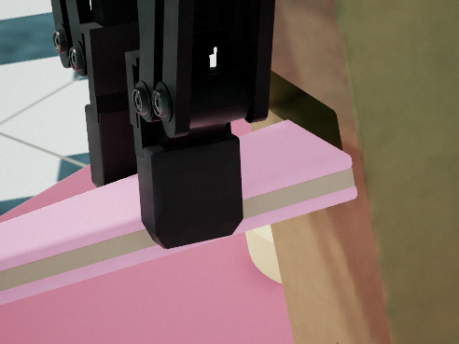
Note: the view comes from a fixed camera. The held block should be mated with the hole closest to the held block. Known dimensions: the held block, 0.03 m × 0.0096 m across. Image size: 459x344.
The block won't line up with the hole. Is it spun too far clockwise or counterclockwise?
It's spun 8° too far counterclockwise.
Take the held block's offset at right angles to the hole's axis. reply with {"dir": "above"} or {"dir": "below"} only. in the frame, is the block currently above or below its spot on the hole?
{"dir": "below"}
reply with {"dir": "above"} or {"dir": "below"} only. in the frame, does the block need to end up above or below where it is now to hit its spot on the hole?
{"dir": "above"}
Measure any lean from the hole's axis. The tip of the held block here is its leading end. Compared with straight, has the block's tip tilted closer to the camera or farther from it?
Closer to the camera.
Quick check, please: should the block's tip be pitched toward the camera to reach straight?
No
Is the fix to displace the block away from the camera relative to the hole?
Yes
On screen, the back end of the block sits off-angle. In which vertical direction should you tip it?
Down
